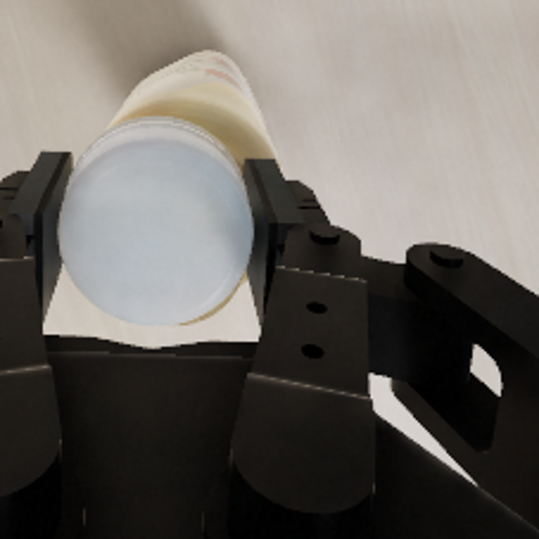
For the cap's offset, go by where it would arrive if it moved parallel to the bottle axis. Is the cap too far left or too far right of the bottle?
left

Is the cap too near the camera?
Yes

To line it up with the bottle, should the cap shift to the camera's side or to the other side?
the other side

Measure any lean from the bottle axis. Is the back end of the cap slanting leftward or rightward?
It slants rightward.
